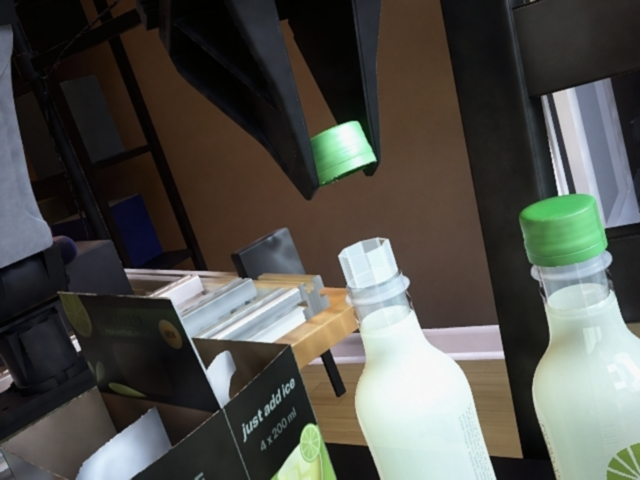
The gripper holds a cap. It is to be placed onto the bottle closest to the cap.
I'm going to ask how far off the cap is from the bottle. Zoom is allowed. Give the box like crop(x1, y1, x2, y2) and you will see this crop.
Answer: crop(260, 100, 480, 320)
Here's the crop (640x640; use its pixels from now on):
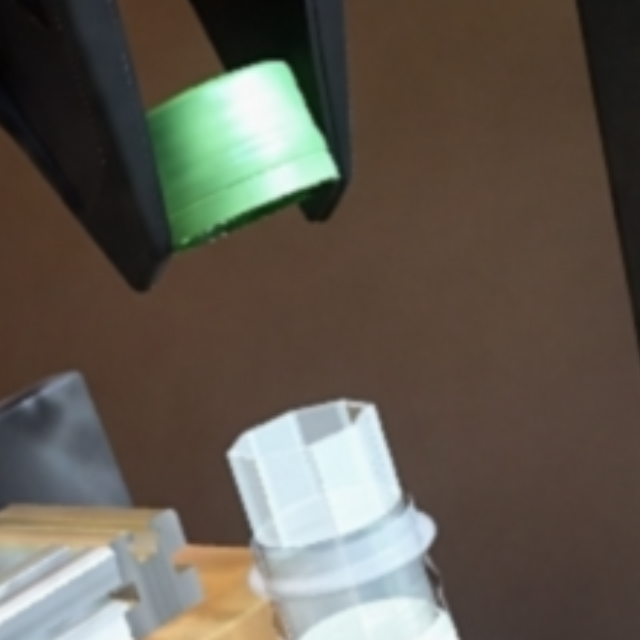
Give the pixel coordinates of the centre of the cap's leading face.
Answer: [247, 218]
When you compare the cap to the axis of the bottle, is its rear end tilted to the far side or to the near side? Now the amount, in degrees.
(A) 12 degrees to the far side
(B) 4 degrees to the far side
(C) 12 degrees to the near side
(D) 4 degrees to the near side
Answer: A
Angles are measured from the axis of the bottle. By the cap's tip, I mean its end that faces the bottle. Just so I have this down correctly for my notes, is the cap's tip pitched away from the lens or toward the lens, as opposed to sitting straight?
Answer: Toward
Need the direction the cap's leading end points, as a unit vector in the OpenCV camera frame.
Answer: [0.40, 0.92, 0.02]
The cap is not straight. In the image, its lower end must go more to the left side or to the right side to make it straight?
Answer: left
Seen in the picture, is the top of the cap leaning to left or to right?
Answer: left
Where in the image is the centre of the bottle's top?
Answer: [300, 429]
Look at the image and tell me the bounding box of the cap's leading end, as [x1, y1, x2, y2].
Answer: [156, 177, 339, 258]
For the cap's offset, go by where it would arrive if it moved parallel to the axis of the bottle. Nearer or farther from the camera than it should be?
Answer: nearer
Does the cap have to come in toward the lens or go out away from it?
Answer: out
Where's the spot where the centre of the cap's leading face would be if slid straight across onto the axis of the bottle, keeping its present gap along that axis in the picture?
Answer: [232, 218]
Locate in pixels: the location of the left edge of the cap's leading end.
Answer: [156, 259]
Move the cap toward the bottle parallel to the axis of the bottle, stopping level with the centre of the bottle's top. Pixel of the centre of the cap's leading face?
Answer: [316, 432]
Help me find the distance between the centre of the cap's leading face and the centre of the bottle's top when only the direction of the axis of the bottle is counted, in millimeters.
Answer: 29.9
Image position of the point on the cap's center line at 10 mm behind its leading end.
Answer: [216, 147]
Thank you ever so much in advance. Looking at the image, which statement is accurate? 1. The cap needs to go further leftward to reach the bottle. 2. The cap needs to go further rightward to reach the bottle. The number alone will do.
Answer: 1
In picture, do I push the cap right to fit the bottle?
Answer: No
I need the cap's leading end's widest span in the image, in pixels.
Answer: 200
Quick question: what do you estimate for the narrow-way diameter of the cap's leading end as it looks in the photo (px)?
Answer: 12
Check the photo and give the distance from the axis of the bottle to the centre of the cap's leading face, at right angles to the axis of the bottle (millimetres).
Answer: 4.6
